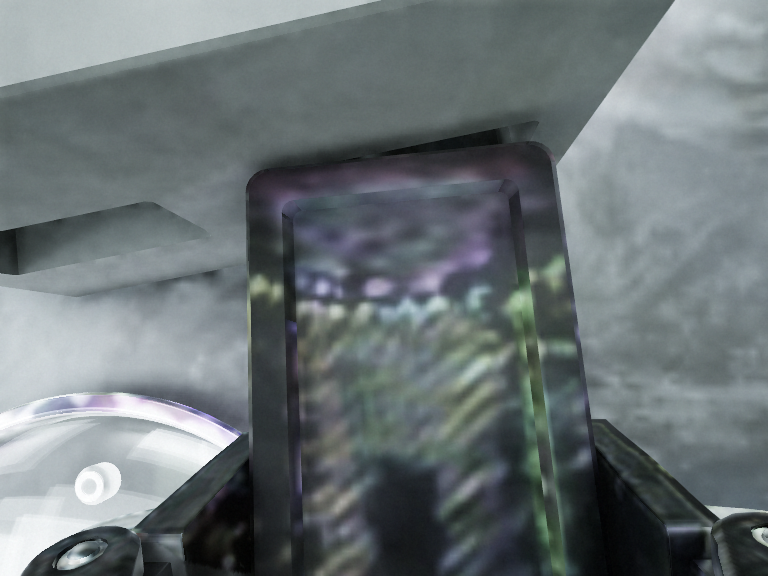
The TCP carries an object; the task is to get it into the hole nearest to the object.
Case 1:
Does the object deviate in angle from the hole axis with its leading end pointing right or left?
Right

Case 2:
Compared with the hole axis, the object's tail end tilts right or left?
Left

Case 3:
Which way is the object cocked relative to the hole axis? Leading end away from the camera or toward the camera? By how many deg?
Away, 3°

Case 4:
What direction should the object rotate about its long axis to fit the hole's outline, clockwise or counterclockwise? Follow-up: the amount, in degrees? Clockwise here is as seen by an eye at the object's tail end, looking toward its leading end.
0°

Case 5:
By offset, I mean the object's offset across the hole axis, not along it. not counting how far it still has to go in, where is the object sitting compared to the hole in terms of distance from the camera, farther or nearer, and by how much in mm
nearer, 7.3 mm

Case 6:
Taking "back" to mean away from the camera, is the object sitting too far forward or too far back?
too far forward

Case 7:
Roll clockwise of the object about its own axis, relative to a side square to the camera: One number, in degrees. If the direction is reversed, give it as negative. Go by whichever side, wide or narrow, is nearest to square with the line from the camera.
-2

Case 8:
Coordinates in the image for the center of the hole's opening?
[397, 177]

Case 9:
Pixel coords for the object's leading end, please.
[399, 183]

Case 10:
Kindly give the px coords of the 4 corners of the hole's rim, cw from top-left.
[250, 179], [540, 119], [512, 176], [292, 220]

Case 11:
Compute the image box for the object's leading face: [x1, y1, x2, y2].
[248, 136, 548, 217]

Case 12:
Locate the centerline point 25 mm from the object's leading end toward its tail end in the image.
[409, 309]

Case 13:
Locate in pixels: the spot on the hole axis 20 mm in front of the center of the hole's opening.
[414, 268]

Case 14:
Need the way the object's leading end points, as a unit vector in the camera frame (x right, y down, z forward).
[-0.06, -0.98, 0.18]

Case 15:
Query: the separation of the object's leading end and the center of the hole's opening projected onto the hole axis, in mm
4.0 mm

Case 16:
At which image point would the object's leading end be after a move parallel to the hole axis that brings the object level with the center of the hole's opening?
[395, 164]

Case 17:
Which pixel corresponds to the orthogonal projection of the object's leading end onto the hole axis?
[400, 195]

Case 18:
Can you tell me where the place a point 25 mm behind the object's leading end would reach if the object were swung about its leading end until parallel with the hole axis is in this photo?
[423, 308]
